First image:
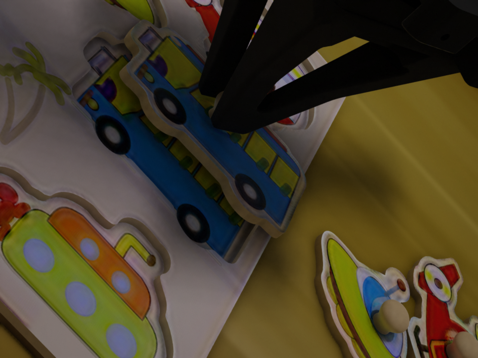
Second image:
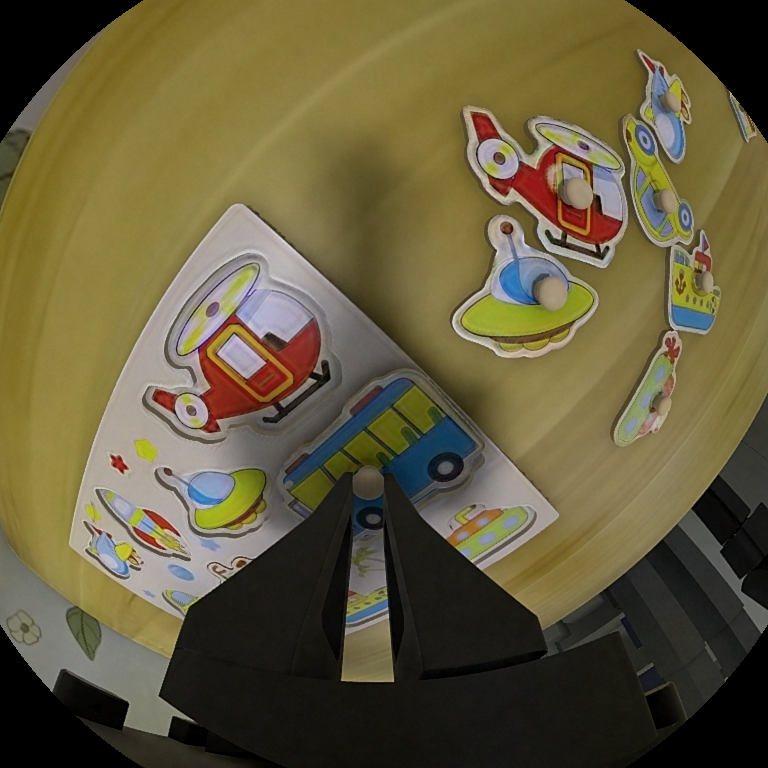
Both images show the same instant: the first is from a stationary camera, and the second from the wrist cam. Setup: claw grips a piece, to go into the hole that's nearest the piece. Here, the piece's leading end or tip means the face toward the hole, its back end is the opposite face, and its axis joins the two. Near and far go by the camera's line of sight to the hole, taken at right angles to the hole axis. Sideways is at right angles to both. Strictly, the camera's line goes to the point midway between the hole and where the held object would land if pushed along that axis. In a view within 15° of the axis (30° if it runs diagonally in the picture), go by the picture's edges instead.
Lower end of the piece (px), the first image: [208, 125]
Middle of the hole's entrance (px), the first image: [171, 139]
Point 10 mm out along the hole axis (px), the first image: [191, 123]
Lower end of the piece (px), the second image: [370, 471]
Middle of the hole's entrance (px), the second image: [384, 491]
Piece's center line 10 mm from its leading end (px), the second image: [369, 487]
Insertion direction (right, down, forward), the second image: [-0.10, -0.39, 0.91]
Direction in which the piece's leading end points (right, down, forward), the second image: [-0.01, -0.33, 0.94]
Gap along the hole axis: 4.2 mm
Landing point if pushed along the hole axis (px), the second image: [369, 464]
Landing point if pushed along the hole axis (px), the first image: [200, 131]

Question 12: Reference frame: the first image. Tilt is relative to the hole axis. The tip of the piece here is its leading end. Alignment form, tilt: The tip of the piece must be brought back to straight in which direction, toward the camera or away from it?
The tip must be brought back 6° away from the camera.

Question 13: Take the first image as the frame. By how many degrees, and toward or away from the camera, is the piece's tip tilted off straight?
6 degrees, toward the camera.

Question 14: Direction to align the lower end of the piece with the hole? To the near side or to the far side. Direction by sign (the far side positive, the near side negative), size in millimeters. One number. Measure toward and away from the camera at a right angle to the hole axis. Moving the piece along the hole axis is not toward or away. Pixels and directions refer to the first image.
-15.4

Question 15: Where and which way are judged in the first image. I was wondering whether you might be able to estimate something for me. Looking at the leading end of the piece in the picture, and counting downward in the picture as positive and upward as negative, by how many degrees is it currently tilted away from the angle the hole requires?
+2°

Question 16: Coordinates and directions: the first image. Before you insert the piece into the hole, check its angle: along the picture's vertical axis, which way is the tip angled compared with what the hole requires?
Down

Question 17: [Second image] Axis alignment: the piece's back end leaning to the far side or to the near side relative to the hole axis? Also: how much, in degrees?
Near side, 5 deg

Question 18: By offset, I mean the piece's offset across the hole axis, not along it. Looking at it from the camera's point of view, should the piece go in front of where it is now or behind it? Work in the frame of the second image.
behind

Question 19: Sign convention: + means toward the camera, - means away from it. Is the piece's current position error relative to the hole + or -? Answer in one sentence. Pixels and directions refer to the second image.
The error is +.
